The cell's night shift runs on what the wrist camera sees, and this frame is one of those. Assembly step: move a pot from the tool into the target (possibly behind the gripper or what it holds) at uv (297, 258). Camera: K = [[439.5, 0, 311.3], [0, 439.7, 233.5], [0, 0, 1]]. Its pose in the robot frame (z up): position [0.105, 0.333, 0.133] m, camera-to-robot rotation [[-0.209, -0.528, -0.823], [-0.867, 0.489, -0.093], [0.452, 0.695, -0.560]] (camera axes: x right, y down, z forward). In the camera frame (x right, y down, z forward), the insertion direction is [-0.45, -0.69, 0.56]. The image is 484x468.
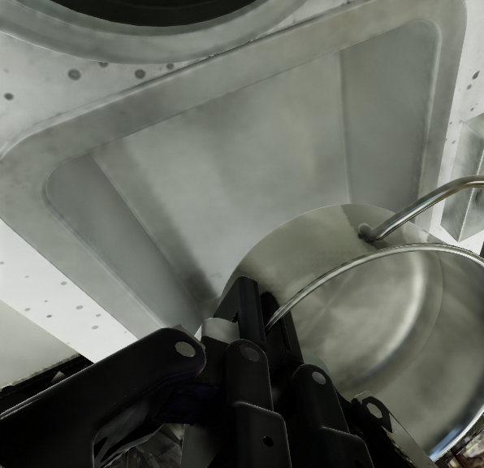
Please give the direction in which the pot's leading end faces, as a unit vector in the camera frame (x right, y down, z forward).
[-0.35, -0.41, 0.84]
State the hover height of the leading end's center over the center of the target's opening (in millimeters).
33.7
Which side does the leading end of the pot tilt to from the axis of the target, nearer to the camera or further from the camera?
further
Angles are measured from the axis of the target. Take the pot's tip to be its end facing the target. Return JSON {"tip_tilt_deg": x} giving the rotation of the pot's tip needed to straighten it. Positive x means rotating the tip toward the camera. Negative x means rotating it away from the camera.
{"tip_tilt_deg": 24}
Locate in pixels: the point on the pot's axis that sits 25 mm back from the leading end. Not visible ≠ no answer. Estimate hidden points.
(347,335)
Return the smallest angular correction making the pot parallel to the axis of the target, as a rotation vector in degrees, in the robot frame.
[-2, -24, 0]
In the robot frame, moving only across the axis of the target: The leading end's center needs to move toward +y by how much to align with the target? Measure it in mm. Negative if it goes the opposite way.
0.5
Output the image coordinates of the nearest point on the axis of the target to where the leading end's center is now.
(326,306)
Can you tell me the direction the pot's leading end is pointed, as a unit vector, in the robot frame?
[-0.40, 0.03, -0.91]
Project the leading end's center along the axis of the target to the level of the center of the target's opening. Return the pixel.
(298,258)
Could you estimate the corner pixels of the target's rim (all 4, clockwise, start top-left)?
(22,178), (441,8), (406,290), (222,389)
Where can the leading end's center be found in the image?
(326,305)
